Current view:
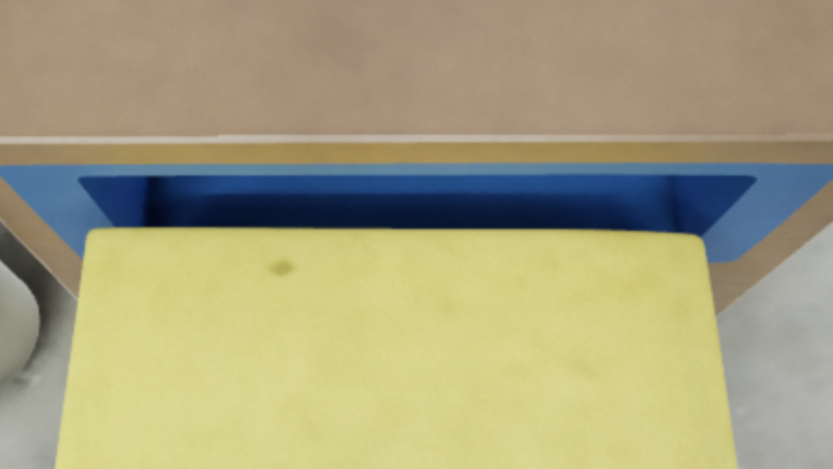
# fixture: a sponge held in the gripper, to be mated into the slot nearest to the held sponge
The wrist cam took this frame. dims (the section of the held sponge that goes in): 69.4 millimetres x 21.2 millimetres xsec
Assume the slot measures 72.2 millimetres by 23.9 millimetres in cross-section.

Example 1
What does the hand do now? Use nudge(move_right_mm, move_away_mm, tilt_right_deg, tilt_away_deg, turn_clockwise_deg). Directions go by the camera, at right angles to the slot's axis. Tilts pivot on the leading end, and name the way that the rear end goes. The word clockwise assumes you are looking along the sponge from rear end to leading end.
nudge(2.6, -6.0, 0, -1, 0)
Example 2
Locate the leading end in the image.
(391, 256)
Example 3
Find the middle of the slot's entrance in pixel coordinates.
(412, 220)
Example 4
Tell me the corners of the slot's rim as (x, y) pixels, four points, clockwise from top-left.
(76, 175), (763, 173), (685, 256), (132, 258)
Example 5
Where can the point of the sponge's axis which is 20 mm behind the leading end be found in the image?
(392, 422)
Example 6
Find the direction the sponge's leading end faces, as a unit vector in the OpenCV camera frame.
[0.01, -0.92, 0.40]
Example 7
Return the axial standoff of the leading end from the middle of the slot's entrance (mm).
2.1 mm
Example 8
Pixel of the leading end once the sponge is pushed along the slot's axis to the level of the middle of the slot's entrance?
(391, 240)
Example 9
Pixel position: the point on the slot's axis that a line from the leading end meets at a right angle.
(412, 237)
